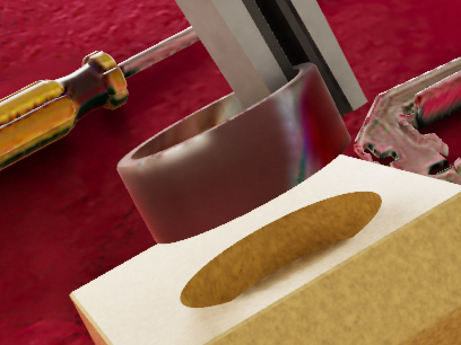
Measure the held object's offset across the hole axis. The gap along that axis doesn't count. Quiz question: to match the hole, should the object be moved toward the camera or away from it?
Away from it
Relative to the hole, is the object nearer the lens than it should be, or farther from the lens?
Nearer
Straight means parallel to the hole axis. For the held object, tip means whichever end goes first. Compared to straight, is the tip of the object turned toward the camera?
Yes
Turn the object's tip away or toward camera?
away
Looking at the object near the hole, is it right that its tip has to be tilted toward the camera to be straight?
No
